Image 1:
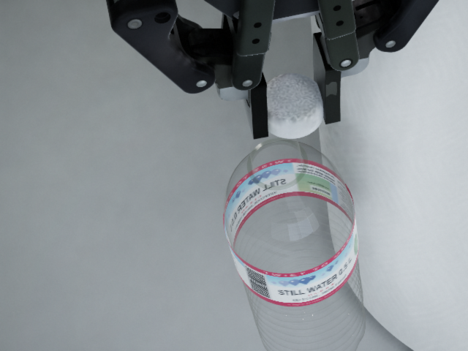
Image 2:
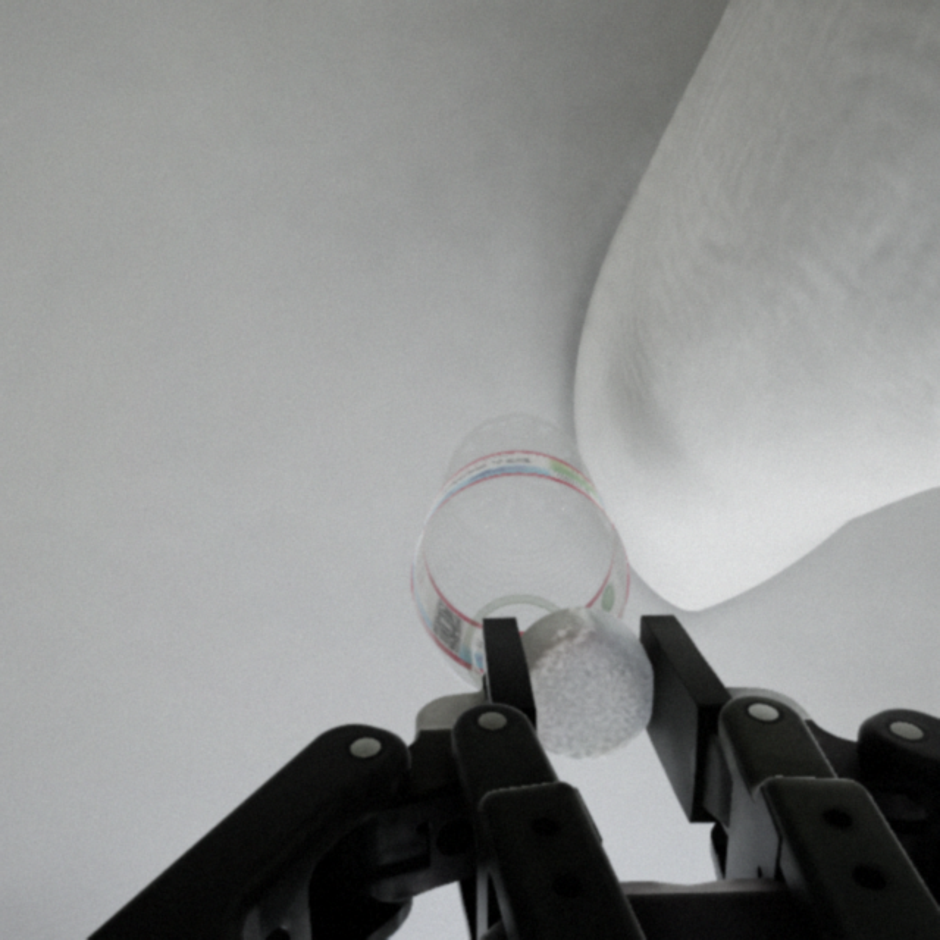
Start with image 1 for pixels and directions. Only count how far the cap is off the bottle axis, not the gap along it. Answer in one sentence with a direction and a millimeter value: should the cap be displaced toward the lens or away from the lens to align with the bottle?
It should be displaced 8 mm toward the lens.

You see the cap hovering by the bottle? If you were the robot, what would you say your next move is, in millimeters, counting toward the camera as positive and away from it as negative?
+8 mm

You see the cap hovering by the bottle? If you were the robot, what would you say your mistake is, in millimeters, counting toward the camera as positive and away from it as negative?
-8 mm

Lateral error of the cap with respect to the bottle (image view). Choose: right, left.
Right

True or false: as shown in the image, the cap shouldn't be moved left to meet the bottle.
False

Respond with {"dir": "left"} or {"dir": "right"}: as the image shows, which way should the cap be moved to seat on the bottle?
{"dir": "left"}

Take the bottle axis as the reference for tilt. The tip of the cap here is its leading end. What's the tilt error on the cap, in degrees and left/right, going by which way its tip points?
5° left
